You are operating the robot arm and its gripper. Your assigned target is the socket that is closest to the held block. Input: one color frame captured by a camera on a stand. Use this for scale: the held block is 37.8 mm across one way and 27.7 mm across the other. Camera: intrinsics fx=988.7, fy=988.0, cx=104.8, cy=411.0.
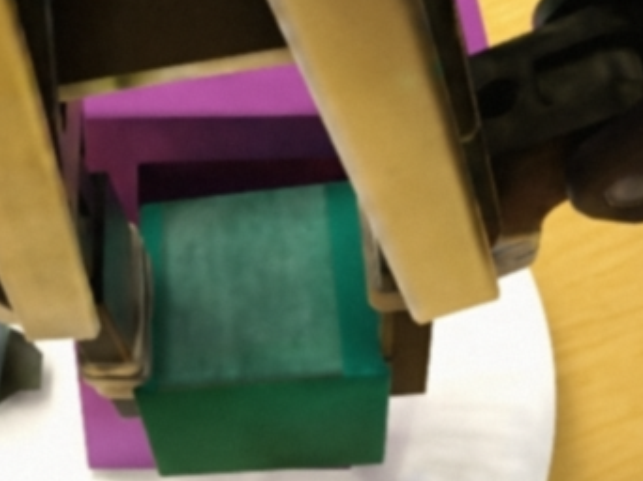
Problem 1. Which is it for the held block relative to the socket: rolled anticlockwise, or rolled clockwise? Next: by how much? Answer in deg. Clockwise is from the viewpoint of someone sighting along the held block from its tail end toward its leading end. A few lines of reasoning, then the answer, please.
Across its leading end, its midline runs from [150, 253] to [366, 230]
Matched to the socket, that would run from [149, 240] to [364, 243]
So it's rolled about 10° anticlockwise
=> anticlockwise, 10°
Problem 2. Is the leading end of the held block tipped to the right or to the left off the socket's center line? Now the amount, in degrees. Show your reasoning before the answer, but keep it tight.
Leading end at [256, 242]
30 mm back along its center line: [263, 382]
If it were straight, that would be at [266, 389]
The difference has a component of 3.1 px to the left
At about 6.29 px/mm, that's 3.1 / 6.29 = 0.5 mm
Its tail end leans asin(0.5 / 30) = 1° that way, so its leading end points to the right
=> right, 1°
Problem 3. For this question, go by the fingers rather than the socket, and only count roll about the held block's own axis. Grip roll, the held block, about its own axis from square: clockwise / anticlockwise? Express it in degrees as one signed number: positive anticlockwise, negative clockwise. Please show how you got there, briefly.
Across its leading end, its midline runs from [150, 253] to [366, 230]
Square in the fingers, that would run from [151, 256] to [366, 227]
So it's rolled about 2° clockwise
=> -2
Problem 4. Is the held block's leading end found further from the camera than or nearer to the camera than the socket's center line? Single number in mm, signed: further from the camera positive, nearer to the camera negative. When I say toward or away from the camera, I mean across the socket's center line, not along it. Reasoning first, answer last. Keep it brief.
Leading end at [256, 242], socket at [254, 221]
Gap along the axis ≈ 3.4 mm
Pushed straight in, it lands at [255, 227]
Its miss has a component of 6.3 px further from the camera
Scale that way ≈ 3.62 px/mm
Offset = 6.3 / 3.62 = 1.7 mm
=> 1.7
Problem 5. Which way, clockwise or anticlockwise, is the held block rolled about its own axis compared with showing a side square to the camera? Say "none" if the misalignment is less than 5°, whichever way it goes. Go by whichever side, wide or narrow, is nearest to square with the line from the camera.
none
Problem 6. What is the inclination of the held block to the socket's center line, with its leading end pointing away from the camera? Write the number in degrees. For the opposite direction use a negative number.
4
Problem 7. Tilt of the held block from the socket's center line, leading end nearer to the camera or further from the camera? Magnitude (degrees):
further, 4°
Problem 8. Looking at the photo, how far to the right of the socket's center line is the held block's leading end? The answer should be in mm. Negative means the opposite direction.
0.0
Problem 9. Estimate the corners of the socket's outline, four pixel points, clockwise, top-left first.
[135, 159], [394, 156], [357, 274], [137, 275]
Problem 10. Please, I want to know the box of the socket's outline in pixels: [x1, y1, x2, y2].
[135, 156, 394, 275]
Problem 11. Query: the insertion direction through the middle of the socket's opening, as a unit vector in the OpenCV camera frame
[0.02, -0.88, 0.48]
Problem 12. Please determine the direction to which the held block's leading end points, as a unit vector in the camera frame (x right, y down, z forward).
[0.05, -0.84, 0.54]
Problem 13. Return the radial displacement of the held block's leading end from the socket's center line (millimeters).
1.7 mm
